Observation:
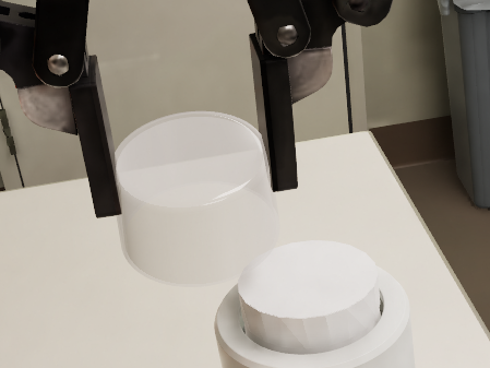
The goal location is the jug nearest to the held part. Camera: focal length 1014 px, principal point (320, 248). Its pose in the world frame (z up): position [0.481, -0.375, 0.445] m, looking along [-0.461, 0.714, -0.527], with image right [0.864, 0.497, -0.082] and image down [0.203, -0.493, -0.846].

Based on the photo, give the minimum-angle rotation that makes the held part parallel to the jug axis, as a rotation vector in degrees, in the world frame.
[-7, -7, 0]
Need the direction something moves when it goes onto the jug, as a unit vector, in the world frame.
[0.00, 0.00, -1.00]
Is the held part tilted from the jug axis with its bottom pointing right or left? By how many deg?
1 degree left
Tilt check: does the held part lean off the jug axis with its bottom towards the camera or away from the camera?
away
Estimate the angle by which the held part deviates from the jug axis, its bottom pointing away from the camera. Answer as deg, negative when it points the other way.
10
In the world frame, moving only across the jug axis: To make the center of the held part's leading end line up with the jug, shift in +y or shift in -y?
+y
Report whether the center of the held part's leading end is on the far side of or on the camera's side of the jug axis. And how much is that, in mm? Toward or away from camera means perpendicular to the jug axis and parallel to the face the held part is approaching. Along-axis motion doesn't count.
9.7 mm to the far side
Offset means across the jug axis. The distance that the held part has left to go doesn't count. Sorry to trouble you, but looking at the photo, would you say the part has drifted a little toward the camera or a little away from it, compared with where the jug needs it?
away
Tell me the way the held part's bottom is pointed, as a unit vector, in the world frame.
[-0.12, 0.12, -0.99]
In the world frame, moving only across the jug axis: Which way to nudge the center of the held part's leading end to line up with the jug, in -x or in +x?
+x
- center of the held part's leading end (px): (200, 231)
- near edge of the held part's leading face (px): (204, 286)
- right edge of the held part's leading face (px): (281, 222)
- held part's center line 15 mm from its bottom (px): (194, 190)
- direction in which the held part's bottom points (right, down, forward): [0.03, 0.75, 0.66]
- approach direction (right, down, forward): [0.08, 0.85, 0.53]
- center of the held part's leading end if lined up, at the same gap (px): (302, 235)
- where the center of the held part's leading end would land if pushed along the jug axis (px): (207, 271)
